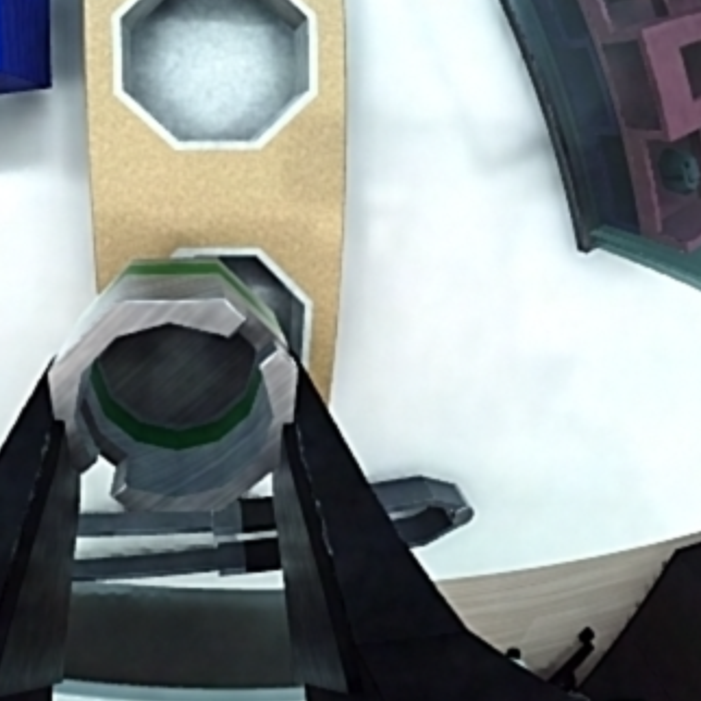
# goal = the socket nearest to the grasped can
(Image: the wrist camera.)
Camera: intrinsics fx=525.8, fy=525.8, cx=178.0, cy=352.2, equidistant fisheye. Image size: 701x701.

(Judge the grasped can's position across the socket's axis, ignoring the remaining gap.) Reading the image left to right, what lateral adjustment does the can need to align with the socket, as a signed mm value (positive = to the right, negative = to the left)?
+10 mm
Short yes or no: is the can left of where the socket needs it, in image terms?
Yes
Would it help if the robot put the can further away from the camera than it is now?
Yes
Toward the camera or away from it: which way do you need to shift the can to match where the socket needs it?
Away
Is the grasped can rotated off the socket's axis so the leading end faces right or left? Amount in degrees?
0 deg
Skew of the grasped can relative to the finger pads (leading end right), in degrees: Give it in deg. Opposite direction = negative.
0
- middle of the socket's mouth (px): (219, 339)
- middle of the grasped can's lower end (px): (177, 350)
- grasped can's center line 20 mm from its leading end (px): (174, 391)
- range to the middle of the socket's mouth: 13.4 cm
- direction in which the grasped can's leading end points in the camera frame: [0.02, -0.39, 0.92]
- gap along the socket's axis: 18 mm
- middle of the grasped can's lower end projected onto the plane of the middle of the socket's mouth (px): (179, 322)
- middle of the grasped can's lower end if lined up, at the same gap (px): (222, 368)
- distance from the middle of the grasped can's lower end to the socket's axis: 11 mm
